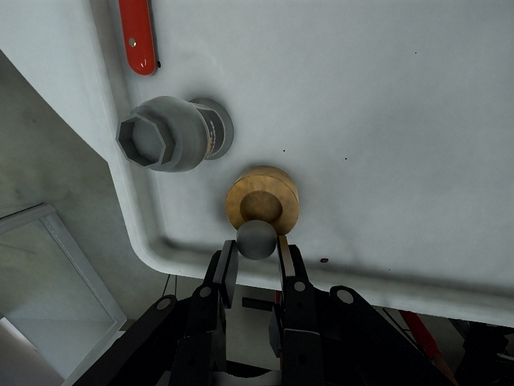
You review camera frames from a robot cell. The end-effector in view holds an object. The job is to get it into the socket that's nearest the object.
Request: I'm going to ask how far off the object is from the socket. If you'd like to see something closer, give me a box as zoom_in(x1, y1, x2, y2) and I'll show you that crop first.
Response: zoom_in(210, 170, 330, 290)
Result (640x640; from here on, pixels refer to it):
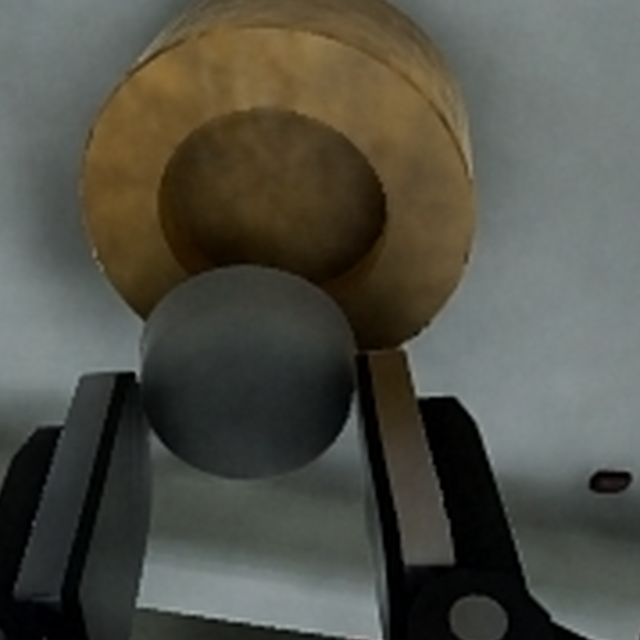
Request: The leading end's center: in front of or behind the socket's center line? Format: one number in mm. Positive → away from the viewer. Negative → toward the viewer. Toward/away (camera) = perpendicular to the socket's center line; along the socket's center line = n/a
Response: 20.0
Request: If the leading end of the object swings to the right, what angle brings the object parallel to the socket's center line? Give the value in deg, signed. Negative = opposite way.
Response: 8
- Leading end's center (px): (248, 359)
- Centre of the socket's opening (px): (270, 215)
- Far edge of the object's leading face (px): (223, 442)
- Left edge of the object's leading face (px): (141, 336)
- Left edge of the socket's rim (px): (160, 183)
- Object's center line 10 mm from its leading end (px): (245, 407)
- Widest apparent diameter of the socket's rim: 232 px
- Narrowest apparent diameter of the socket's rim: 202 px
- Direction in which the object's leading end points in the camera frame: [0.03, -0.39, 0.92]
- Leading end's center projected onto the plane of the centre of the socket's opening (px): (253, 339)
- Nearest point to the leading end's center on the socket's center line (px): (265, 232)
